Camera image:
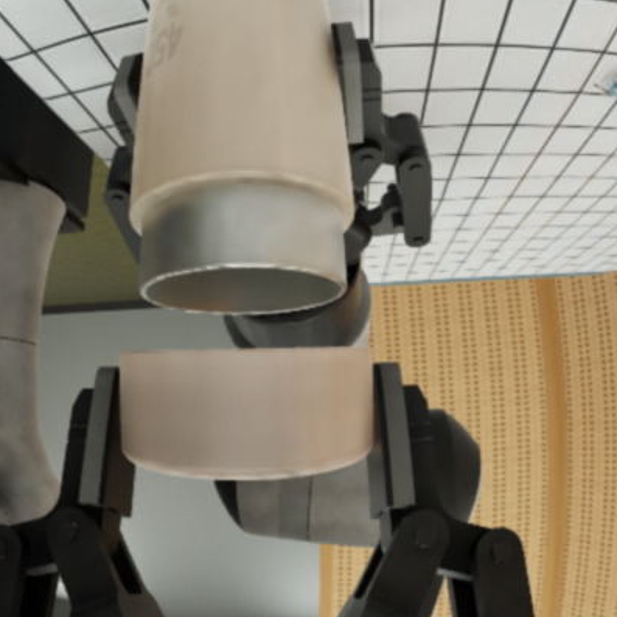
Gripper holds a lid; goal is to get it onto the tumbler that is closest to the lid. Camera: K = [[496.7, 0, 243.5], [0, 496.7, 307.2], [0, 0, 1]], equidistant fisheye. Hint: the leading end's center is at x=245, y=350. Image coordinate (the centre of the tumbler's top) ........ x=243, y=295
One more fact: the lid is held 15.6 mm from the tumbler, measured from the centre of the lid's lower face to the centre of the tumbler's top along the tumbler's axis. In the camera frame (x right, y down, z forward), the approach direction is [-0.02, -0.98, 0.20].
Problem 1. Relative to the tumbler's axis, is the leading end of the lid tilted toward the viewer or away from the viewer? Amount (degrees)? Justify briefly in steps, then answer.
If it were straight, the lid would be seen about 83° from end-on
It's seen about 90° from end-on
Its back end leans 90 - 83 = 7° away from the viewer, so its leading end points toward the viewer
So: Toward, 7°

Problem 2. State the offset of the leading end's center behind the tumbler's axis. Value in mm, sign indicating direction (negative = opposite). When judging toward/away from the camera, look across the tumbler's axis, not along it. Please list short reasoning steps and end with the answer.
Leading end at x=245, y=350, tumbler at x=243, y=295
Gap along the axis ≈ 15.6 mm
Pushed straight on, it lands at x=244, y=290
Its miss has a component of 5.1 px toward the viewer
Scale that way ≈ 0.87 px/mm
Offset = 5.1 / 0.87 = 5.9 mm
So: -5.9

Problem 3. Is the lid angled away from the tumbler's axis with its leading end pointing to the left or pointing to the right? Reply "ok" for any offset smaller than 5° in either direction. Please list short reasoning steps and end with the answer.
Leading end at x=245, y=350
20 mm back along its center line: x=247, y=428
If it were straight, that would be at x=246, y=428
The difference has a component of 0.2 px to the right
At about 3.95 px/mm, that's 0.2 / 3.95 = 0.1 mm
Its back end leans asin(0.1 / 20) = 0° that way
So: ok

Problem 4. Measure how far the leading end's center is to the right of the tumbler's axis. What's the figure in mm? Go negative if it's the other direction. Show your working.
Leading end at x=245, y=350, tumbler at x=243, y=295
Gap along the axis ≈ 15.6 mm
Pushed straight on, it lands at x=244, y=290
Its miss has a component of 1.6 px to the right
Scale that way ≈ 3.76 px/mm
Offset = 1.6 / 3.76 = 0.4 mm
So: 0.4
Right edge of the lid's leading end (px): x=368, y=347
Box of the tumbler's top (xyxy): [139, 266, 348, 315]
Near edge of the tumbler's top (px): x=242, y=266
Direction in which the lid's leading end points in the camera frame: [-0.02, -1.00, 0.09]
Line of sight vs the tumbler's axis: 77°
